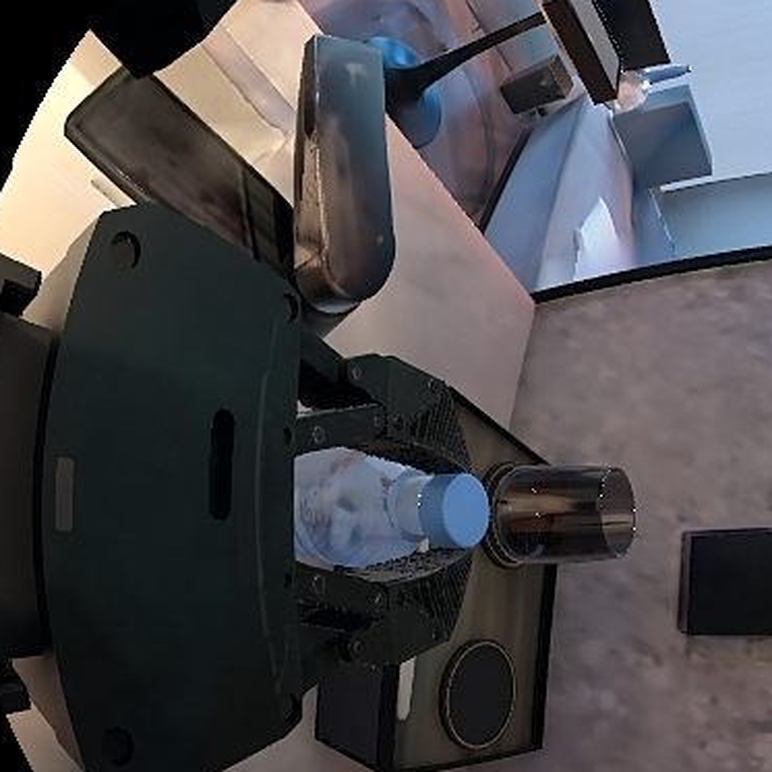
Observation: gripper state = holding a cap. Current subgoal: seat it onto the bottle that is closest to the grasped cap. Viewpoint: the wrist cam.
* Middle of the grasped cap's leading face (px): [443, 511]
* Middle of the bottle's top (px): [432, 505]
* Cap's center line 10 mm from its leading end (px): [461, 510]
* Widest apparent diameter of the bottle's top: 60 px
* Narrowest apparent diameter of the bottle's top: 41 px
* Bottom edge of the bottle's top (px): [433, 535]
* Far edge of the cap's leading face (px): [466, 510]
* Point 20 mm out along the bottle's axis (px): [466, 504]
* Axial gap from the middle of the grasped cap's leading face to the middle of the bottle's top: 6.6 mm
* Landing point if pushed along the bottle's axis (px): [432, 511]
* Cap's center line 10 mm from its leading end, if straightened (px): [460, 510]
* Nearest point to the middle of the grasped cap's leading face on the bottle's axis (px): [442, 505]
